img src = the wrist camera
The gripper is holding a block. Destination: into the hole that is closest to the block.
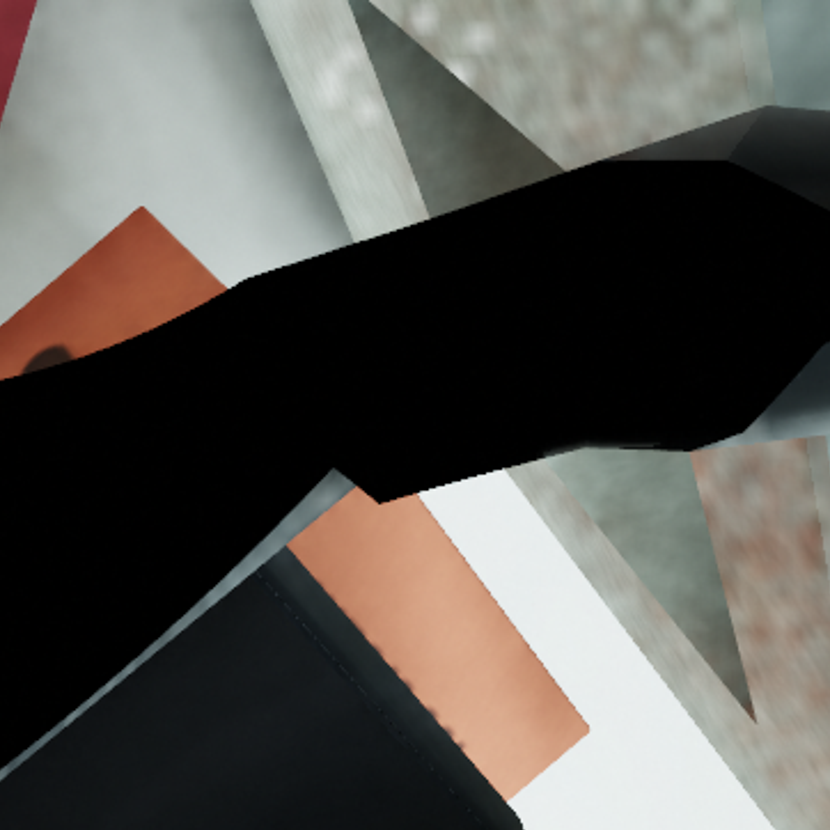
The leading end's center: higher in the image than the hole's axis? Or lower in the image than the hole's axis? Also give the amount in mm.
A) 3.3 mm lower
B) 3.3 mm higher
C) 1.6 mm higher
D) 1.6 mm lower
D
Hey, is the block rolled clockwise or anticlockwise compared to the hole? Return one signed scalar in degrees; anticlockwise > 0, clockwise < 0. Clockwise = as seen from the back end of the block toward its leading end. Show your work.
Across its leading end, its midline runs from (236, 295) to (465, 595)
Matched to the hole, that would run from (235, 295) to (466, 595)
So it's rolled about 0°
Answer: 0
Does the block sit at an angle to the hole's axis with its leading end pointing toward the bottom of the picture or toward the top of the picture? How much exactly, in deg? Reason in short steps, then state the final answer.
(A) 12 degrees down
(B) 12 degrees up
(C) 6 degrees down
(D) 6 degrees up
Leading end at (365, 464)
10 mm back along its center line: (289, 529)
If it were straight, that would be at (277, 512)
The difference has a component of 20.3 px toward the bottom of the picture
At about 10.0 px/mm, that's 20.3 / 10.0 = 2.0 mm
Its back end leans asin(2.0 / 10) = 12° that way, so its leading end points toward the top of the picture
Answer: B
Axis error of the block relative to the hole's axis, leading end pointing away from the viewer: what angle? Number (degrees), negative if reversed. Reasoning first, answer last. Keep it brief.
If it were straight, the block would be seen about 87° from end-on
It's seen about 87° from end-on
Its back end leans 87 - 87 = 0°
Answer: 0
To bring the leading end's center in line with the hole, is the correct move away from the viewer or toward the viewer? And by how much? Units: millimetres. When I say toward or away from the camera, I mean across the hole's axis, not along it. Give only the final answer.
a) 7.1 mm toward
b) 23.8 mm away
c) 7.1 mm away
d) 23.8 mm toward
d
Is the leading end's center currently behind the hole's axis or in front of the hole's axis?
Behind
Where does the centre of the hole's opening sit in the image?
(544, 345)
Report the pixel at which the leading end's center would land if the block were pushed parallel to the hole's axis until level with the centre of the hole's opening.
(510, 384)
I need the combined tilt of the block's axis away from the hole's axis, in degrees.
12 degrees
